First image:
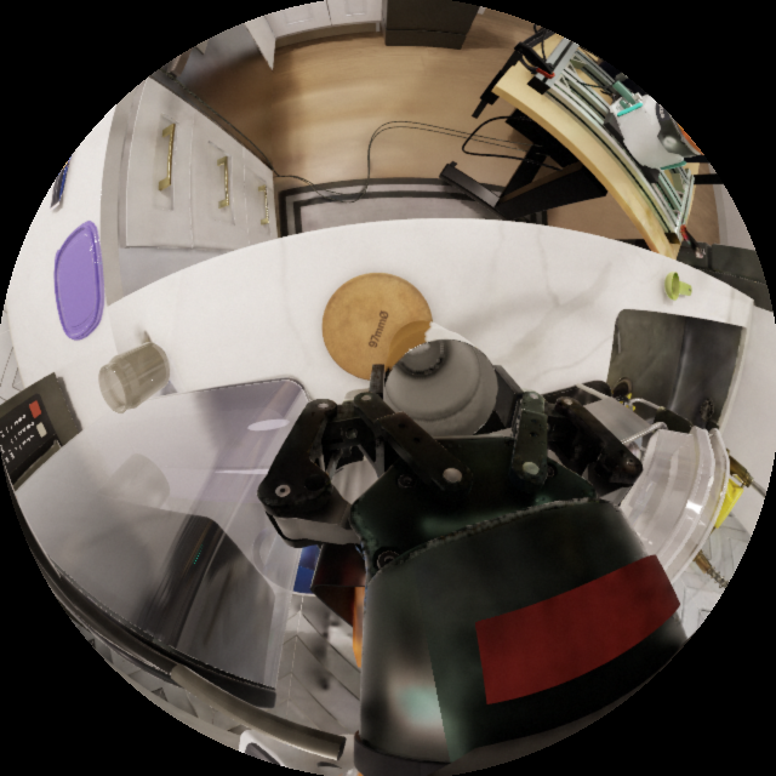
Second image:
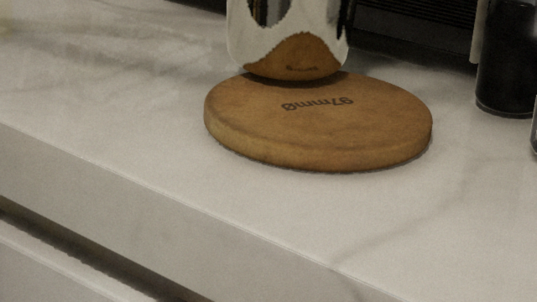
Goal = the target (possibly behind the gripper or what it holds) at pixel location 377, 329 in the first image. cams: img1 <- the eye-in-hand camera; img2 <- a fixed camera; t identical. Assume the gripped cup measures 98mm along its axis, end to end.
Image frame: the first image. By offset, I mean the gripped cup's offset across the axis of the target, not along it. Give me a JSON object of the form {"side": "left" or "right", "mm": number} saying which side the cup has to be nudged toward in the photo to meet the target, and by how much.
{"side": "left", "mm": 38.0}
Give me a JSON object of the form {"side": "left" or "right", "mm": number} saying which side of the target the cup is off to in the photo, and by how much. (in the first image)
{"side": "right", "mm": 38.0}
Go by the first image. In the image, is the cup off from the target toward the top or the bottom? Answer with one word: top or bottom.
bottom
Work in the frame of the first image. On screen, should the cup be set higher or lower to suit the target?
higher
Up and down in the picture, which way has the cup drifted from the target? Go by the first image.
Down
